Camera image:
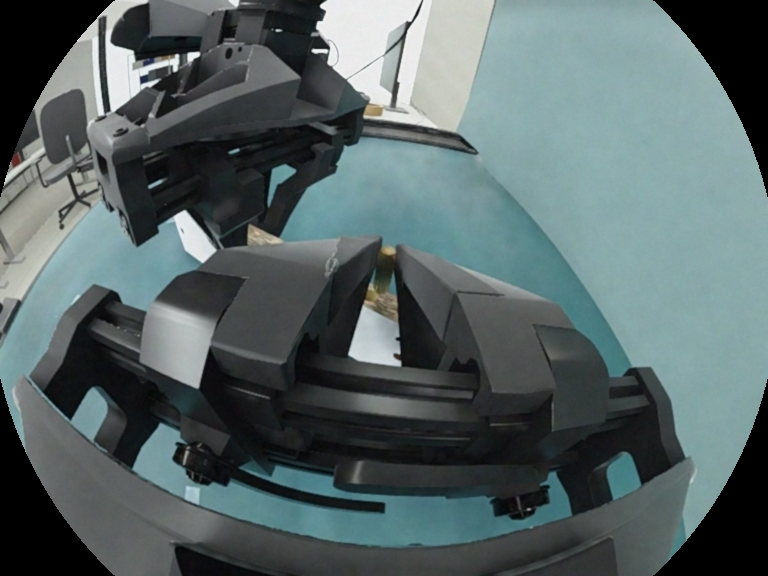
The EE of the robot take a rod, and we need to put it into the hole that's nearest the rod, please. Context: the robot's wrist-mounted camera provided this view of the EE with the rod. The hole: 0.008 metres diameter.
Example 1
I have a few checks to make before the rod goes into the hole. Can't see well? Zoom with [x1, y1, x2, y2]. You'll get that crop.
[320, 210, 440, 330]
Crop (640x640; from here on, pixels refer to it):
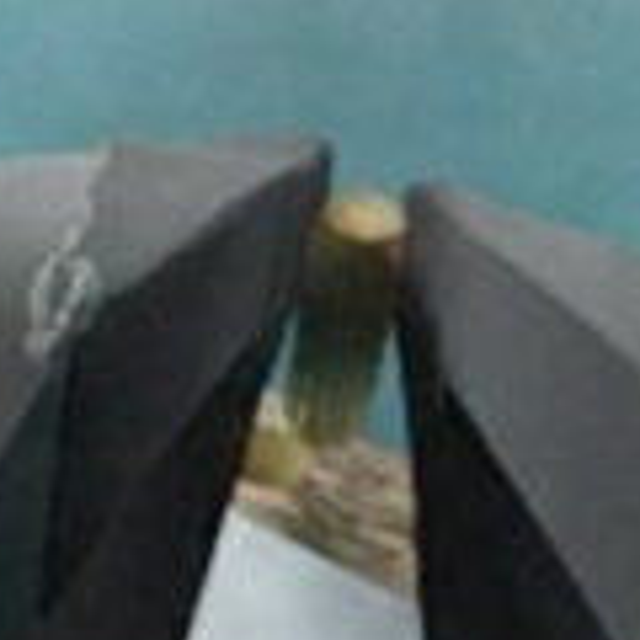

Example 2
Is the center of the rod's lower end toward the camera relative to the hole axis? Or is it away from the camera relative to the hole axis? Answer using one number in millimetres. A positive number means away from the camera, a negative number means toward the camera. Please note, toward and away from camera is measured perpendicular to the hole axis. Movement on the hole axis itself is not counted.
-1.7

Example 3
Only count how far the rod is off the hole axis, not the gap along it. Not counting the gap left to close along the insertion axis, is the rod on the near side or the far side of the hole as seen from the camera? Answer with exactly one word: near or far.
near

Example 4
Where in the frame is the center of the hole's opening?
(264, 456)

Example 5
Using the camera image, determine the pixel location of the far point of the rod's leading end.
(327, 400)

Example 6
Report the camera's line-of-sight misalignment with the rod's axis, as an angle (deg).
43°

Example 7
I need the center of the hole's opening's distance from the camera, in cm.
13.5 cm

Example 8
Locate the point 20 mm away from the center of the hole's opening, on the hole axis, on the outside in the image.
(293, 296)

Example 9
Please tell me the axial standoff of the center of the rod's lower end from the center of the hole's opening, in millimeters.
6.9 mm

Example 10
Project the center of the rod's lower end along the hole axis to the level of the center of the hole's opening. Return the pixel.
(310, 479)

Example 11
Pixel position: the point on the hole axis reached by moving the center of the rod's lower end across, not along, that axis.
(273, 404)
